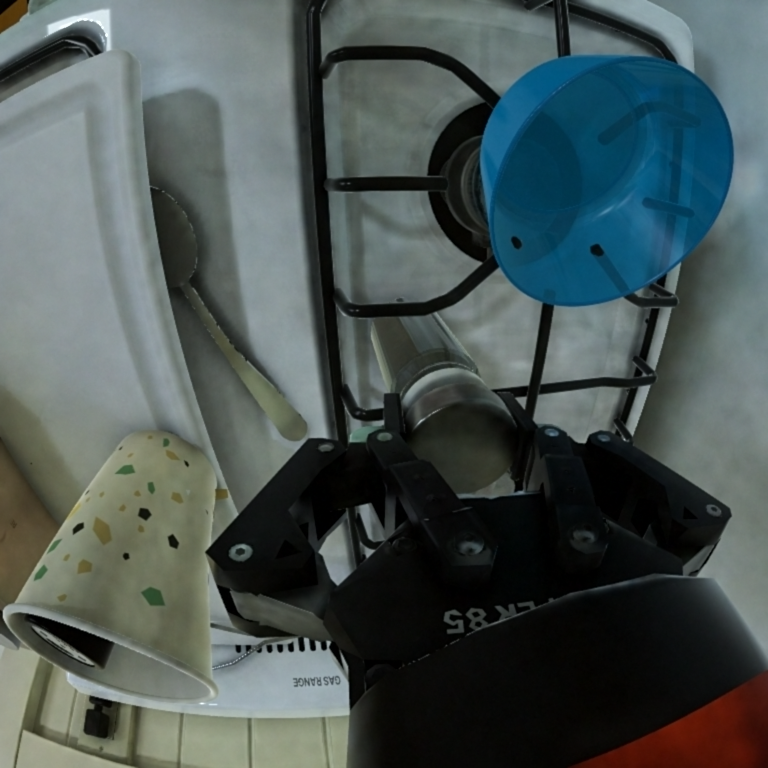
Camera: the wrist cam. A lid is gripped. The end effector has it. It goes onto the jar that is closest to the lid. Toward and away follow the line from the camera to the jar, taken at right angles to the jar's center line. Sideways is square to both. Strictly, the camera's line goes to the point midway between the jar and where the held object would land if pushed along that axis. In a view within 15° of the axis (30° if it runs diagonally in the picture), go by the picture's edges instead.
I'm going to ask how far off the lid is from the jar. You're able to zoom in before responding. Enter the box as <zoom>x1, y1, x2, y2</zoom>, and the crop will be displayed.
<zoom>320, 340, 480, 500</zoom>
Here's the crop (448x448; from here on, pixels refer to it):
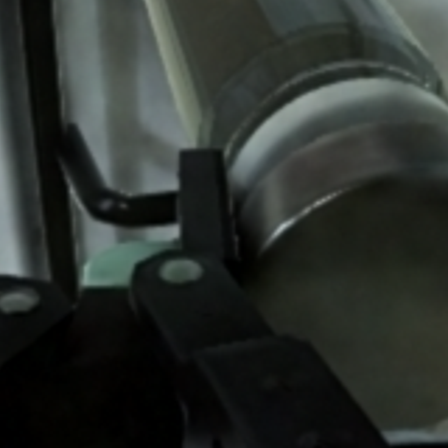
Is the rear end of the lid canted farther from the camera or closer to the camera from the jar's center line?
Closer
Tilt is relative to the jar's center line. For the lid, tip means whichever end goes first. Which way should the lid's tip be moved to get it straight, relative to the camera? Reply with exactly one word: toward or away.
toward
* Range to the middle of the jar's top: 16.3 cm
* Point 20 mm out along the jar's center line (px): [402, 299]
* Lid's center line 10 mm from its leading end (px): [394, 298]
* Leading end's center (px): [380, 256]
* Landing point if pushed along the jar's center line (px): [360, 214]
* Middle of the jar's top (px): [361, 213]
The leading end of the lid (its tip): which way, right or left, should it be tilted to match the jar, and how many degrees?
Left, 4°
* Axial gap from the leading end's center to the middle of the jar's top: 10.2 mm
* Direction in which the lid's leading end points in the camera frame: [-0.03, -0.46, 0.89]
